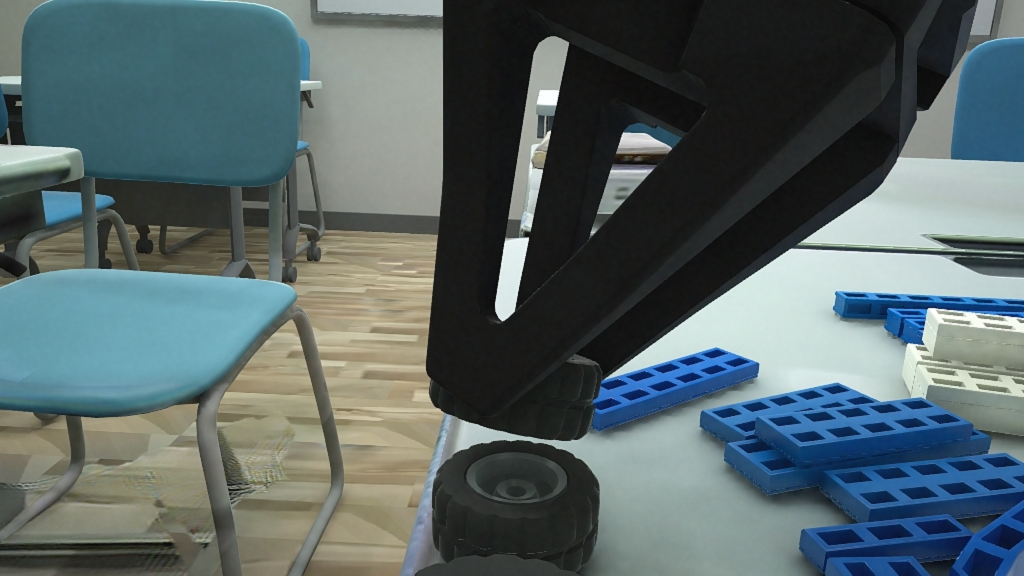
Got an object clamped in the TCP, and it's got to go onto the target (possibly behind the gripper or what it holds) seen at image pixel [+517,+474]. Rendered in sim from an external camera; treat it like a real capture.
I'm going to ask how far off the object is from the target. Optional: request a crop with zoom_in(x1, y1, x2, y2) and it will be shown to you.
zoom_in(340, 216, 700, 576)
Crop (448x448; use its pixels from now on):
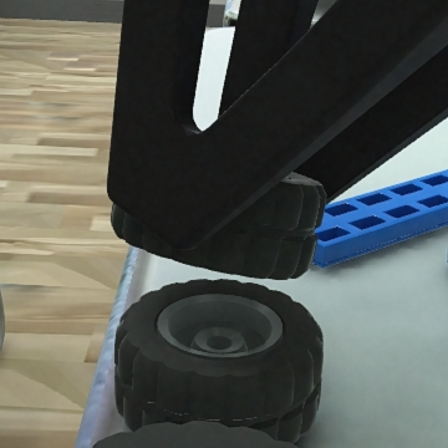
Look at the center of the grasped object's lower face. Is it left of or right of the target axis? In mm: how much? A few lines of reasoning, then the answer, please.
Lower end at [207, 253], target at [220, 321]
Gap along the axis ≈ 8.5 mm
Pushed straight on, it lands at [205, 305]
Its miss has a component of 15.1 px left
Scale that way ≈ 6.8 px/mm
Offset = 15.1 / 6.8 = 2.2 mm
Final answer: 2.2 mm left
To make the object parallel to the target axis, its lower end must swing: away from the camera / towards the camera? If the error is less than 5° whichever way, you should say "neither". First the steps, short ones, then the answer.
If it were straight, the object would be seen about 65° from end-on
It's seen about 80° from end-on
Its back end leans 80 - 65 = 15° away from the camera, so its lower end points towards the camera
Final answer: Away
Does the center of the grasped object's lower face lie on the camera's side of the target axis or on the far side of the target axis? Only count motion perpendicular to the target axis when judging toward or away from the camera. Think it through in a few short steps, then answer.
Lower end at [207, 253], target at [220, 321]
Gap along the axis ≈ 8.5 mm
Pushed straight on, it lands at [205, 305]
Its miss has a component of 15.2 px away from the camera
Scale that way ≈ 3.35 px/mm
Offset = 15.2 / 3.35 = 4.5 mm
Final answer: Far side
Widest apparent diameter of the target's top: 201 px
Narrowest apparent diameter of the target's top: 101 px
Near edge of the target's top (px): [218, 377]
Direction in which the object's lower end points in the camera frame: [-0.22, 0.98, 0.01]
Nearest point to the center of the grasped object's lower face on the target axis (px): [222, 268]
